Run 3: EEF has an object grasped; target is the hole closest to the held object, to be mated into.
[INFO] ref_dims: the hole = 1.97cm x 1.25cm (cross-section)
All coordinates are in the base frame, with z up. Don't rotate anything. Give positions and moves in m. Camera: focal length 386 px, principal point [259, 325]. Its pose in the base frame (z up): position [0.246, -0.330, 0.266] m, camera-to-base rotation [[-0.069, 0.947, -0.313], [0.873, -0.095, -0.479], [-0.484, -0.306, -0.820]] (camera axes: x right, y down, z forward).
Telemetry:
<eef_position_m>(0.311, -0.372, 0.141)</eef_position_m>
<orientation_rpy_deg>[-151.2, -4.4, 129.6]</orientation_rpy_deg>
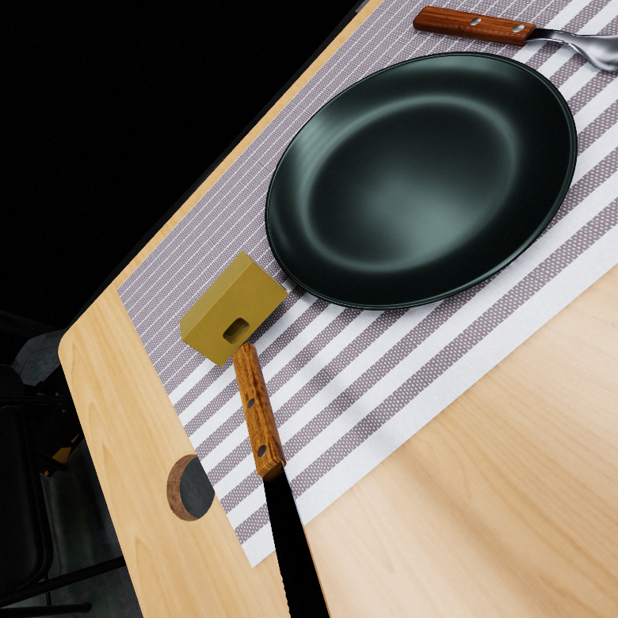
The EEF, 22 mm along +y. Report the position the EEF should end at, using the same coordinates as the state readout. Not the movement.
(0.311, -0.350, 0.141)
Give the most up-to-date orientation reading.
[-151.2, -4.4, 129.6]
